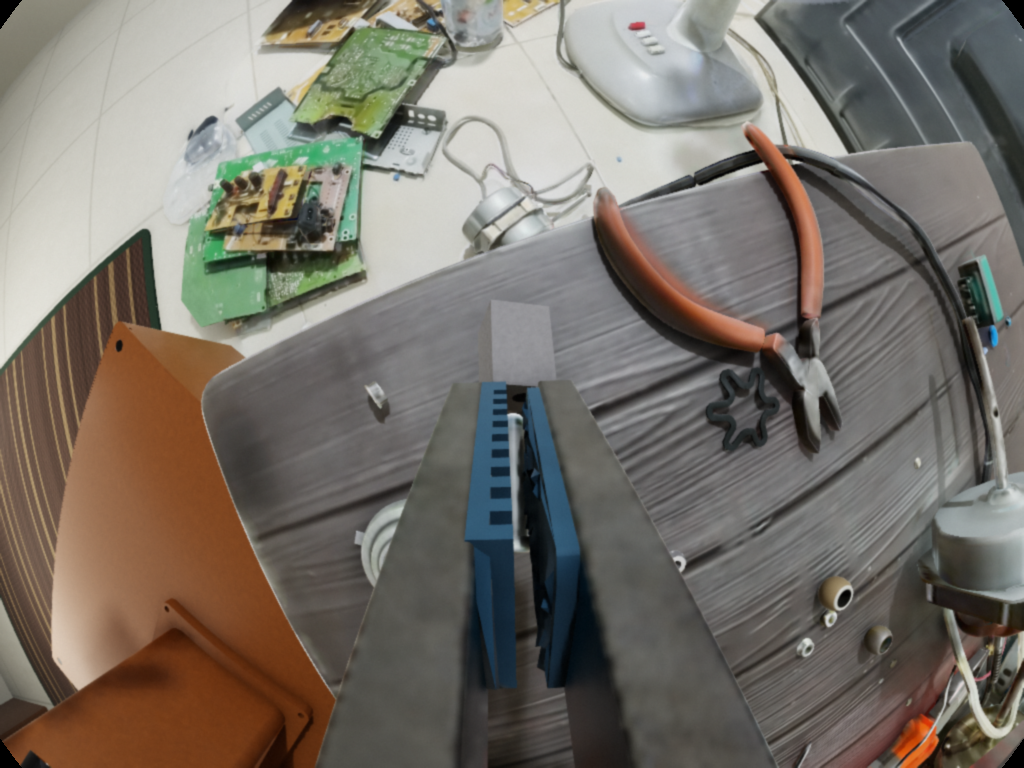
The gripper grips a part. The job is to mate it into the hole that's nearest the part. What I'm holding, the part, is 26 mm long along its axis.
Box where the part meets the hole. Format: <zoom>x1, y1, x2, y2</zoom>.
<zoom>380, 260, 680, 560</zoom>
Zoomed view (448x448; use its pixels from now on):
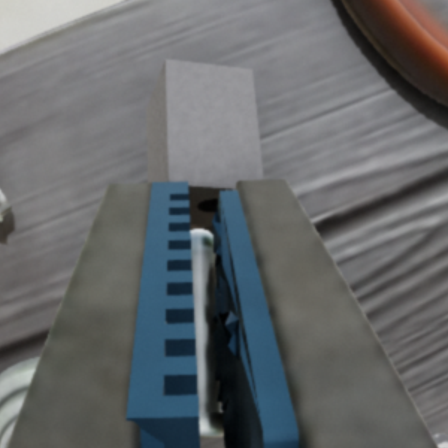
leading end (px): (197, 233)
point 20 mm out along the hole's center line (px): (222, 347)
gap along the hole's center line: 5.7 mm
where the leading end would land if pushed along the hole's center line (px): (195, 193)
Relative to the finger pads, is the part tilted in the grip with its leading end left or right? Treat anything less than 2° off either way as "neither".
neither
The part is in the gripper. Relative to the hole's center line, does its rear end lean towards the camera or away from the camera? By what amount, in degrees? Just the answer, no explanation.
towards, 0.3°
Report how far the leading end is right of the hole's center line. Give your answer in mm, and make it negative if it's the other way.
-2.5
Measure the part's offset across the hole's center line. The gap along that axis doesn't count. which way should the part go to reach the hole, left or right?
right
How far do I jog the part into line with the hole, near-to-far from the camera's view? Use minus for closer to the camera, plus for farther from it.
+4.7 mm
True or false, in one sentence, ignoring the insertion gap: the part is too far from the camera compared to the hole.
False, it is not too far from the camera.
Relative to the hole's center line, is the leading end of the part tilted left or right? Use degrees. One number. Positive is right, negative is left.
1.0
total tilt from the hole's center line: 1.1°
